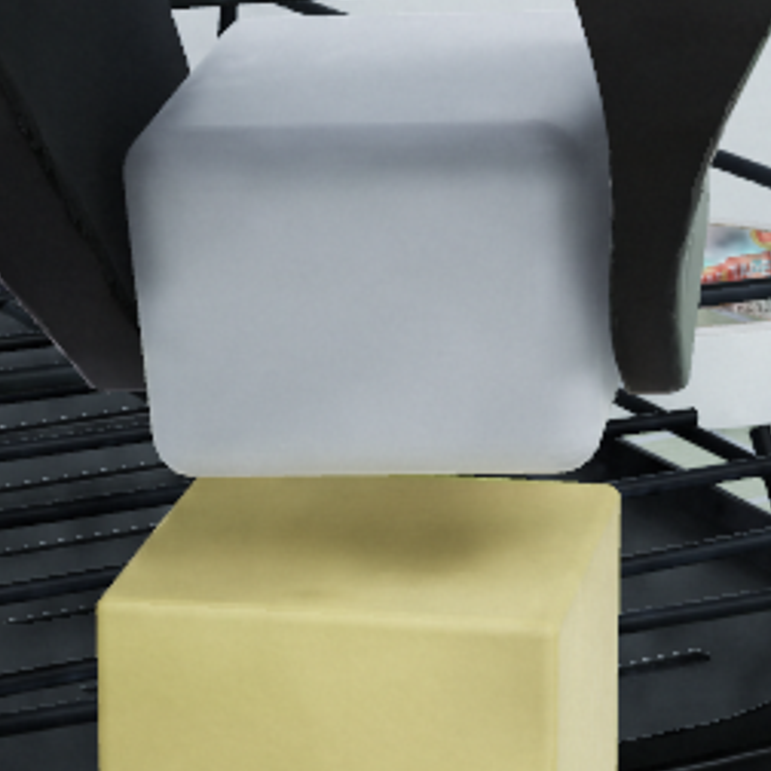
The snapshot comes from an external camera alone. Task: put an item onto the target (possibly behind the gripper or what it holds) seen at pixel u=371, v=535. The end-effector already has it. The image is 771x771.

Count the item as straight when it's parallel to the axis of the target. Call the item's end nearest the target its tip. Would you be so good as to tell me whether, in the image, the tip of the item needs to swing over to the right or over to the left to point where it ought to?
It needs to swing 5° over to the left.
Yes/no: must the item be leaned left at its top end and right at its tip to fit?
no
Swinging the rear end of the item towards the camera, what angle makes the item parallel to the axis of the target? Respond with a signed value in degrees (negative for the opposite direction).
-5
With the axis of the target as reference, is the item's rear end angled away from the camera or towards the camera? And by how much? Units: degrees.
towards, 5°
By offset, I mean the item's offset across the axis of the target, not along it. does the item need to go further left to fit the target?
yes
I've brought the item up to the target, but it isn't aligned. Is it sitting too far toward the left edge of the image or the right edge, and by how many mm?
The right edge, 3.3 mm
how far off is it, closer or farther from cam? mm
farther, 5.1 mm
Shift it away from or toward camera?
Toward
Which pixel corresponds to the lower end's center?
(414, 399)
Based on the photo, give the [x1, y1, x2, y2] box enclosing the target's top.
[91, 456, 622, 624]
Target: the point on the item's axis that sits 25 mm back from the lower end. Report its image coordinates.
(387, 90)
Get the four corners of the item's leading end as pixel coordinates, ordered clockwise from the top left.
(258, 325), (648, 320), (591, 484), (157, 488)
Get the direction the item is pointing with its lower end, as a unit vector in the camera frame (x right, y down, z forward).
[0.05, 0.94, 0.32]
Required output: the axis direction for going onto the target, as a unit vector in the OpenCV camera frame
[-0.02, 0.97, 0.24]
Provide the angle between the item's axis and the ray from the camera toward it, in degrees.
69°
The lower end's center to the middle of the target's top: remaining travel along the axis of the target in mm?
9.2 mm
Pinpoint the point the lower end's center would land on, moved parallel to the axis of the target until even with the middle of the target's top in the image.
(414, 513)
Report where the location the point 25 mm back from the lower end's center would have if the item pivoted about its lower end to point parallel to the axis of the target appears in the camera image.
(414, 82)
